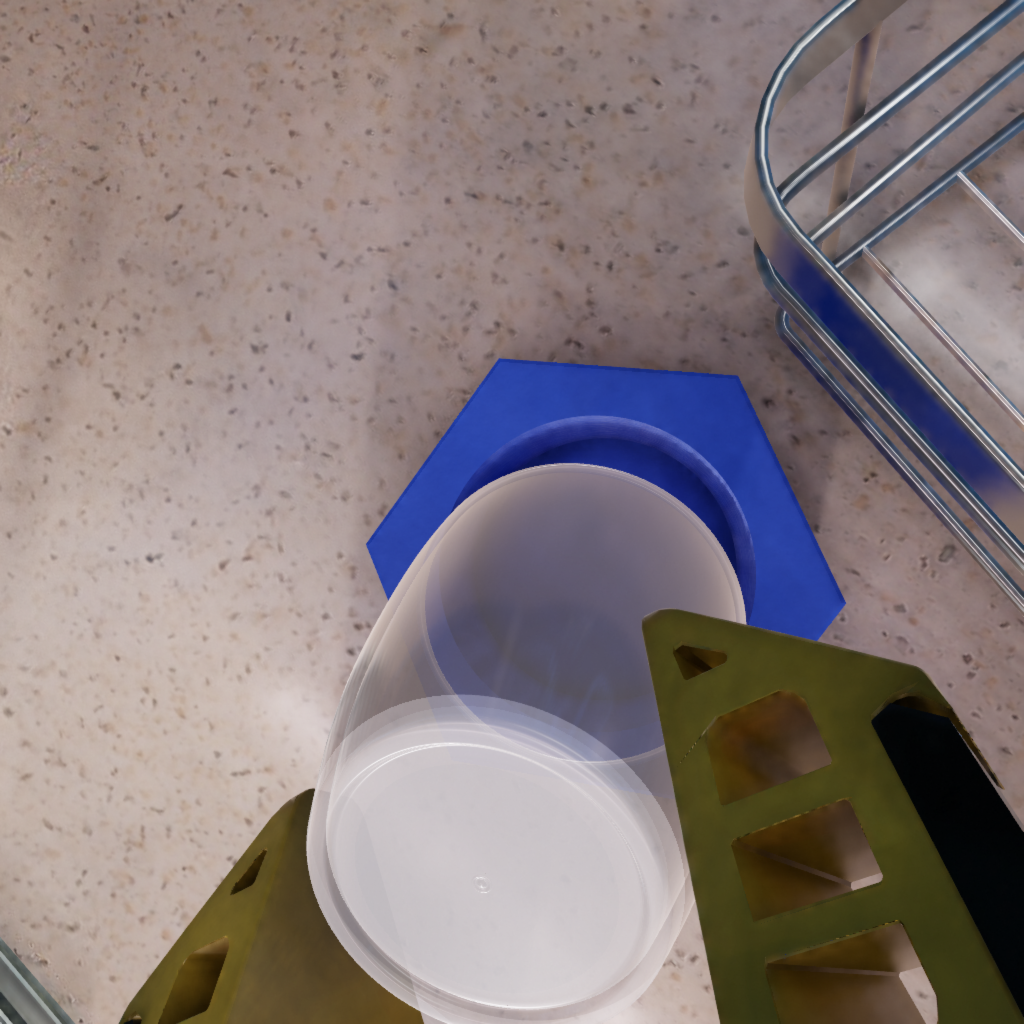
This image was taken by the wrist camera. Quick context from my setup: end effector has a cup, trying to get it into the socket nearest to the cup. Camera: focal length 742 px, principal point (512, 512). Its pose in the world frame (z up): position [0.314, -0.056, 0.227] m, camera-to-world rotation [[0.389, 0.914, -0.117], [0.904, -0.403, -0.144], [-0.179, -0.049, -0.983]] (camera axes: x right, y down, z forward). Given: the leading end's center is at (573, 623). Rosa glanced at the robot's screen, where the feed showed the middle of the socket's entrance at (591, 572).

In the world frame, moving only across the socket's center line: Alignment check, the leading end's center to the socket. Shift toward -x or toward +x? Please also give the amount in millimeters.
9.0 mm -x
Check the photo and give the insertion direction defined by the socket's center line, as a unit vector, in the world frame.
[0.00, 0.00, -1.00]
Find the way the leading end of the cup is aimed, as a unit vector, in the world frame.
[-0.27, 0.18, -0.95]
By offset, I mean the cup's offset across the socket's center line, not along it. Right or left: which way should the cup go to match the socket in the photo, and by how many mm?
Right, 3.1 mm
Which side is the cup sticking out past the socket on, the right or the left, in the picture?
left
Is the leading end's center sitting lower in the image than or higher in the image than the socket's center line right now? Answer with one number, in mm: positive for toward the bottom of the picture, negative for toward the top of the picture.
11.1
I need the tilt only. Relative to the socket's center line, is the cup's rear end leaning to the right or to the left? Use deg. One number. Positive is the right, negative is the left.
-3
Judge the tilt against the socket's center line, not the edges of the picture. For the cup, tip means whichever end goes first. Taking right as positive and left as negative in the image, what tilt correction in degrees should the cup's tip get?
-3°
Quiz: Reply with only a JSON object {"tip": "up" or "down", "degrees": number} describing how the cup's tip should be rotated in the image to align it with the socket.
{"tip": "down", "degrees": 19}
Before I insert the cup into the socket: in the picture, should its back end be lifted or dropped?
Lifted
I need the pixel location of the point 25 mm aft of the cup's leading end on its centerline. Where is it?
(554, 677)
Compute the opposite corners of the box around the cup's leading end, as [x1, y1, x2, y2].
[418, 462, 744, 766]
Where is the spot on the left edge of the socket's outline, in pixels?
(439, 571)
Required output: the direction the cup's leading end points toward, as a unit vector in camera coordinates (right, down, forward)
[0.23, -0.27, 0.94]
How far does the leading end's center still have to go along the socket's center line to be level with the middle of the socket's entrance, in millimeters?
Hard to tell when looking along the axis: about 1 to 20 mm. A look from the side would help.
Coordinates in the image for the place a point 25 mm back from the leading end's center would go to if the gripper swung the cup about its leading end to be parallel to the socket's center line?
(561, 636)
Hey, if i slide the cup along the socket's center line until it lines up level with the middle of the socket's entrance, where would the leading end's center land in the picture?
(578, 618)
